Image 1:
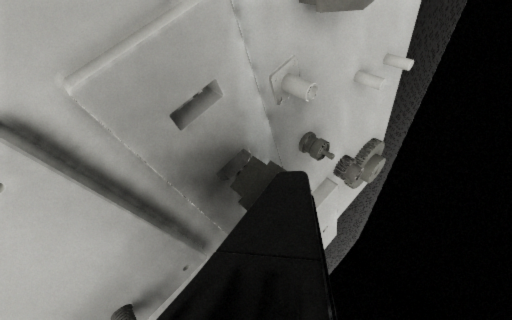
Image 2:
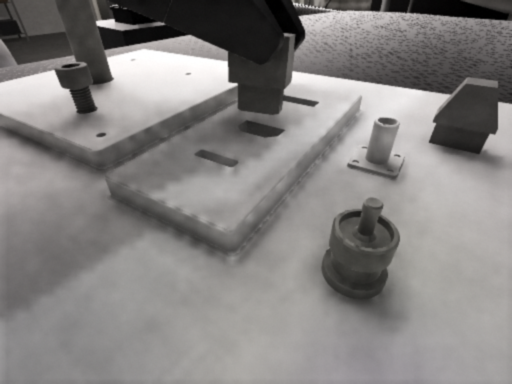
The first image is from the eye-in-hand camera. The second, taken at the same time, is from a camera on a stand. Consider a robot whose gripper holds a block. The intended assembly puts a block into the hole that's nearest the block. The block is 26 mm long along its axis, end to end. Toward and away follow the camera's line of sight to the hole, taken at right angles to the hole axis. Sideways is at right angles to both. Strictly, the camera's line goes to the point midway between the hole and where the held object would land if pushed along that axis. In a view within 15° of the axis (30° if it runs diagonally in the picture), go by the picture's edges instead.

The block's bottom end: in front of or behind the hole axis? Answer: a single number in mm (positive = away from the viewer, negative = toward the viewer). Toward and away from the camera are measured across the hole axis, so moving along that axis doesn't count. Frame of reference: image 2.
0.4
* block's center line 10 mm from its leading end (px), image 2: (260, 82)
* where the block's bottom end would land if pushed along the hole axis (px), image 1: (234, 165)
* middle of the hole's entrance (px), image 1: (235, 165)
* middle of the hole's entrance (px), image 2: (259, 129)
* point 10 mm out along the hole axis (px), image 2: (259, 104)

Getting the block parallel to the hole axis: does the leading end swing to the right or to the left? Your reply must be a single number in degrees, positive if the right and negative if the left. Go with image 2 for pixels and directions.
2.9
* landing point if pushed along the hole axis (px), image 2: (259, 128)
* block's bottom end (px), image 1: (246, 174)
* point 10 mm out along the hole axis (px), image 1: (249, 177)
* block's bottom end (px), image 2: (259, 109)

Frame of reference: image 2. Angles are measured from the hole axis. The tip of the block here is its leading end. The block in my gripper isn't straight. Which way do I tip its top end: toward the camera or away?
Toward the camera.

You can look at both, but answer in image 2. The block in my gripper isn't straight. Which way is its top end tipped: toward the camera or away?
Away from the camera.
